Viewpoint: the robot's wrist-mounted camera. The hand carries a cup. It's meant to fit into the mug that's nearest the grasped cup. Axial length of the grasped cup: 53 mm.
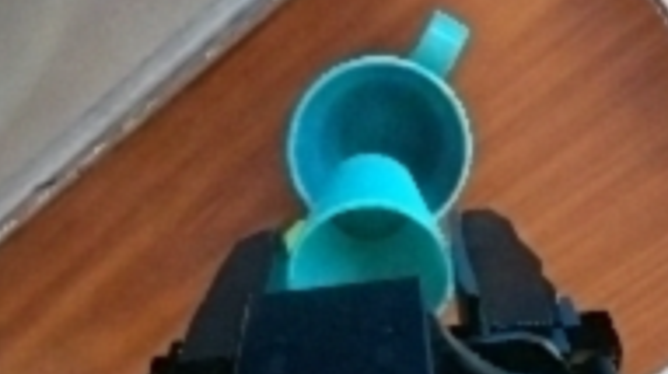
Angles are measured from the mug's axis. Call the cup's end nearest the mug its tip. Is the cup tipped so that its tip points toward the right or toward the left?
Its tip points toward the left.
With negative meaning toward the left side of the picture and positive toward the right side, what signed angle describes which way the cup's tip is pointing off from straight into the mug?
-2°
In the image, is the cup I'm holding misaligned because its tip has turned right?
No
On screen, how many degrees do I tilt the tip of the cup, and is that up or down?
12°, down
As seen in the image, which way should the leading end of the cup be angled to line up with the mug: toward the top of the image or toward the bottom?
bottom
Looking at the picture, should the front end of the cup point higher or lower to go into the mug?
lower
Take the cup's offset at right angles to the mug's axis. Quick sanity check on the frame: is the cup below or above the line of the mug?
Below
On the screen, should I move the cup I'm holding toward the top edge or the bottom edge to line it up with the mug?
top
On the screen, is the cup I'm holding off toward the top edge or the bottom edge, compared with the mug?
bottom
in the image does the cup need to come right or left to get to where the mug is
right
